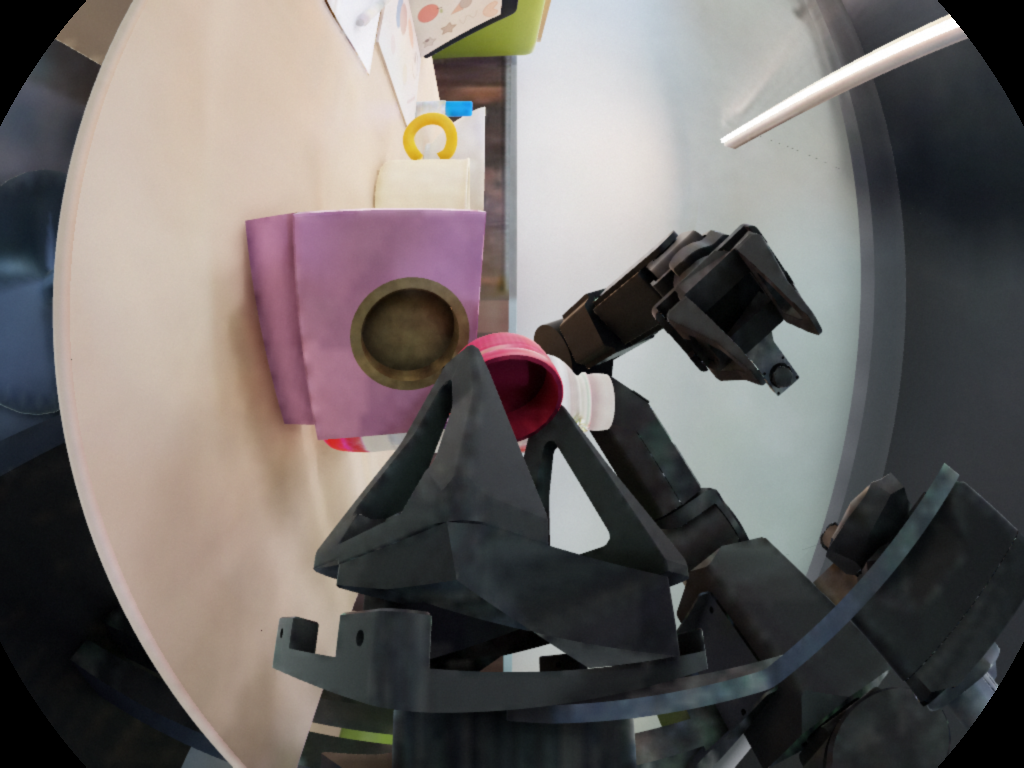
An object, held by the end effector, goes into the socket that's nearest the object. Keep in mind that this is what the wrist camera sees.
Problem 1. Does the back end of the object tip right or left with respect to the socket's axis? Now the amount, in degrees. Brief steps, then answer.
Leading end at [498, 374]
10 mm back along its center line: [503, 390]
If it were straight, that would be at [506, 387]
The difference has a component of 4.2 px left
At about 2.71 px/mm, that's 4.2 / 2.71 = 1.5 mm
Its back end leans asin(1.5 / 10) = 9° that way, so its leading end points right
=> left, 9°
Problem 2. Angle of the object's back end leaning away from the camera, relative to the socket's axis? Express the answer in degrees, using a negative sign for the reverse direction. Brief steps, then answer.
Leading end at [498, 374]
10 mm back along its center line: [503, 390]
If it were straight, that would be at [506, 387]
The difference has a component of 1.9 px away from the camera
At about 2.25 px/mm, that's 1.9 / 2.25 = 0.8 mm
Its back end leans asin(0.8 / 10) = 5° that way, so its leading end points toward the camera
=> 5
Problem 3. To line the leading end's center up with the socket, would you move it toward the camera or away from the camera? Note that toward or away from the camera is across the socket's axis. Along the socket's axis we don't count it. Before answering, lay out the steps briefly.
Leading end at [498, 374], socket at [410, 336]
Gap along the axis ≈ 27.6 mm
Pushed straight in, it lands at [480, 347]
Its miss has a component of 40.0 px away from the camera
Scale that way ≈ 2.09 px/mm
Offset = 40.0 / 2.09 = 19.1 mm
=> toward
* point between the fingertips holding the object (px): [508, 386]
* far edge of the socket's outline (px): [430, 375]
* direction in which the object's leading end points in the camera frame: [-0.21, -0.60, 0.78]
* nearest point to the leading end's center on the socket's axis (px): [418, 364]
